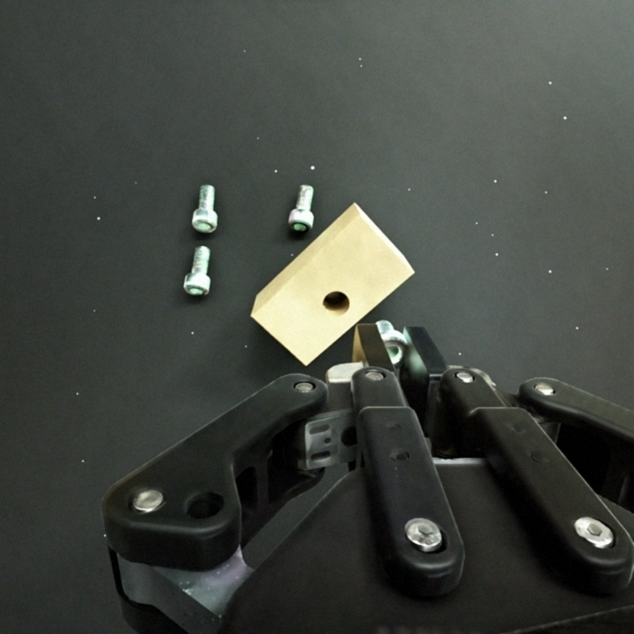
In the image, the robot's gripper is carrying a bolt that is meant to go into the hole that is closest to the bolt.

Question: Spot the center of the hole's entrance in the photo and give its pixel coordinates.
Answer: x=336, y=304
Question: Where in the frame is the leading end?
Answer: x=382, y=329
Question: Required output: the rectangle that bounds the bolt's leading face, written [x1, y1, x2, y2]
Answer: [373, 320, 392, 338]
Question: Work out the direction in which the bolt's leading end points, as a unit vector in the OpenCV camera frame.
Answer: [0.00, -0.32, 0.95]
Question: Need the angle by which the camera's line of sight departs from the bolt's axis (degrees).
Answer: 22°
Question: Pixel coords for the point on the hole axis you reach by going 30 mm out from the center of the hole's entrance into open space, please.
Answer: x=340, y=334
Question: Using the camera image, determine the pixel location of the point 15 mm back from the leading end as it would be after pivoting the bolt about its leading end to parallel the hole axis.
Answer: x=389, y=347
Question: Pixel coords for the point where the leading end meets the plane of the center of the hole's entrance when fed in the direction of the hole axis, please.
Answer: x=376, y=312
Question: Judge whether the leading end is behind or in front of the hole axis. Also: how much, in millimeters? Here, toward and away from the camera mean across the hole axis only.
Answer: behind, 7.9 mm
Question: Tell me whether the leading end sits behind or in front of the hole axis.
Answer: behind
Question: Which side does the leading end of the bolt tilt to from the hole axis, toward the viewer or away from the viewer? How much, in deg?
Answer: away, 4°
